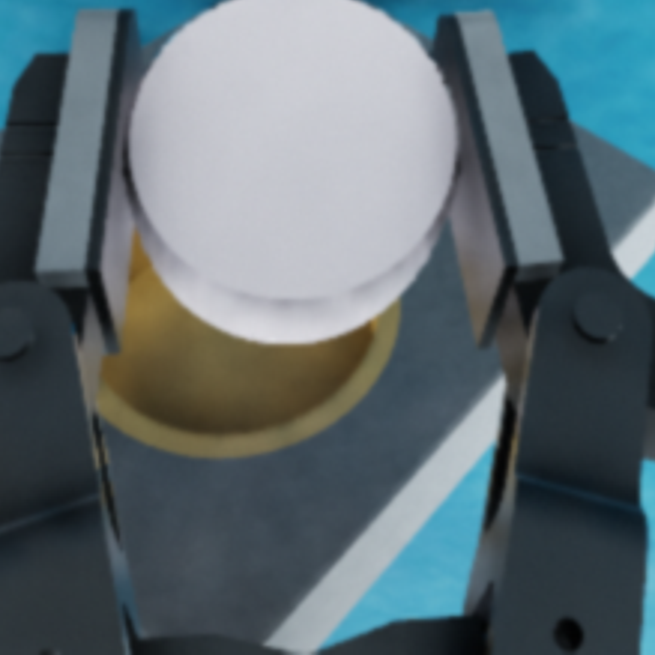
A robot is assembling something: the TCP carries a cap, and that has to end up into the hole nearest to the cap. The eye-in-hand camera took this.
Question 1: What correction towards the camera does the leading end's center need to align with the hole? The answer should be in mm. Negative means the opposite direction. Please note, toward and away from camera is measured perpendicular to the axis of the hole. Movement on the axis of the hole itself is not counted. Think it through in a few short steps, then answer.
Leading end at (290, 187), hole at (234, 300)
Gap along the axis ≈ 38.9 mm
Pushed straight in, it lands at (288, 359)
Its miss has a component of 62.5 px closer to the camera
Scale that way ≈ 5.34 px/mm
Offset = 62.5 / 5.34 = 11.7 mm
=> -11.7
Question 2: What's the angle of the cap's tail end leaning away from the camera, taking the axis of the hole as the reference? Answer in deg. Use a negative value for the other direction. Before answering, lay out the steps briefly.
If it were straight, the cap would be seen about 43° from end-on
It's seen about 18° from end-on
Its tail end leans 43 - 18 = 25° closer to the camera, so its leading end points farther from the camera
=> -25
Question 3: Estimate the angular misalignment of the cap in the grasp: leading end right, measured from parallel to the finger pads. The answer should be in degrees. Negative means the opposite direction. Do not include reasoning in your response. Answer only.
-1
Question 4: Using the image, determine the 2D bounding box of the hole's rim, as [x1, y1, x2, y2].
[85, 190, 379, 435]
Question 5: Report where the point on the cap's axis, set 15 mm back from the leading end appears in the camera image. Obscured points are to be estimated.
(294, 149)
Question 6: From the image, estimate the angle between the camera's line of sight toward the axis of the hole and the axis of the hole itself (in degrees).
37
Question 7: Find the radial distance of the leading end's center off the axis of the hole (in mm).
14.5
